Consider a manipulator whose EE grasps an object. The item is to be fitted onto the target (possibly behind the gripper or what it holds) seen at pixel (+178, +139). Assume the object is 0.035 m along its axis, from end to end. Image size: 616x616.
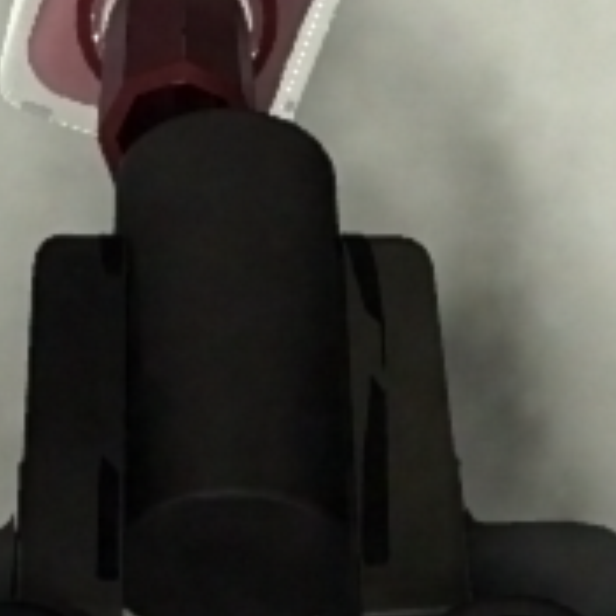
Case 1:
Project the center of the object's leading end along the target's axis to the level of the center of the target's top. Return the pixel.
[224, 162]
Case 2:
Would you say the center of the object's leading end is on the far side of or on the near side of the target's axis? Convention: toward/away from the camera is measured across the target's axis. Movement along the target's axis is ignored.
far side
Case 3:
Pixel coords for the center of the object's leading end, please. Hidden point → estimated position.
[225, 183]
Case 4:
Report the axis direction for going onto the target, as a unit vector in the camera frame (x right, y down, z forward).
[-0.08, -0.23, 0.97]
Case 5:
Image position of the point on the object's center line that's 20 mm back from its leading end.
[229, 393]
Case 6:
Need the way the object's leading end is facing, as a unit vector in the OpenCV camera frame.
[-0.06, -0.64, 0.77]
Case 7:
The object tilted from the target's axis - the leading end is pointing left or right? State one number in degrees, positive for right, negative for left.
+1
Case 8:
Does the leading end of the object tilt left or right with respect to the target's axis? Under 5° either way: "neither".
neither
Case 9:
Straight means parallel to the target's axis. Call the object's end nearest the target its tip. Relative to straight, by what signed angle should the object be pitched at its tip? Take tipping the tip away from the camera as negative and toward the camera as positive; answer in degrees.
-26°
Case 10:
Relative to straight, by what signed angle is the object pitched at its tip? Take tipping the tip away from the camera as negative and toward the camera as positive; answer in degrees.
+26°
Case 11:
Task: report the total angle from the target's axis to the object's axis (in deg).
26
